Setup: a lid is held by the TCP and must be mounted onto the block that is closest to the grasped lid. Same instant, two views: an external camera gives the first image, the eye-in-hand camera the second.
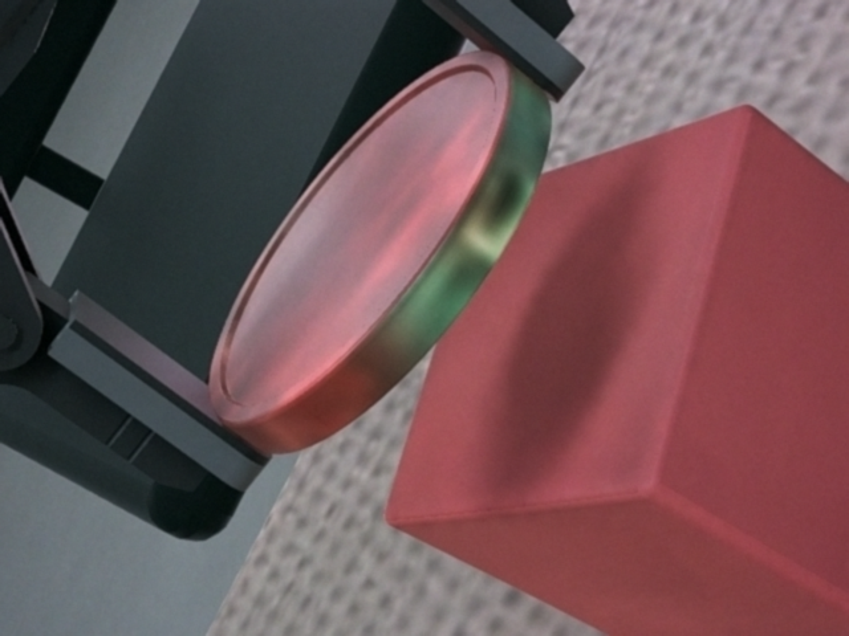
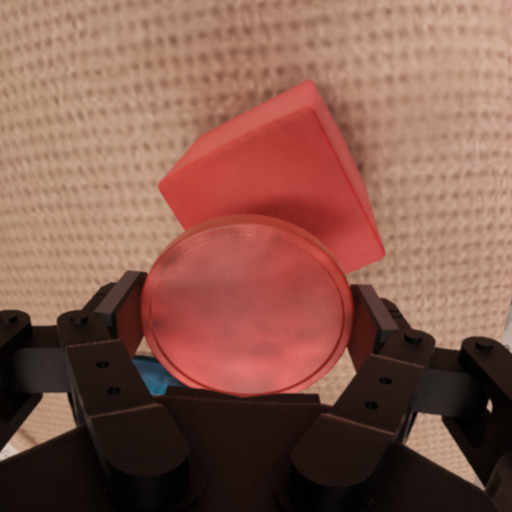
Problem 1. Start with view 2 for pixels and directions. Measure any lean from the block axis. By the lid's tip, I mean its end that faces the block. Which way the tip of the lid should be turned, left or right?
It should be turned to the right.
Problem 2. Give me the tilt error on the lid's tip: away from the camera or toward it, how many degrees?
Away from the camera, 8°
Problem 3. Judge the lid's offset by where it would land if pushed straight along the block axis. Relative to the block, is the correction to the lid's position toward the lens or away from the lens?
Toward the lens
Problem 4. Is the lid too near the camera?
No
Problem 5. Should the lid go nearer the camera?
Yes
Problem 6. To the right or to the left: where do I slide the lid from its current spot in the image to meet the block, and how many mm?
To the right, 2 mm
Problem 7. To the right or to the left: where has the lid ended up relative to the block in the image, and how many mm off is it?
To the left, 2 mm
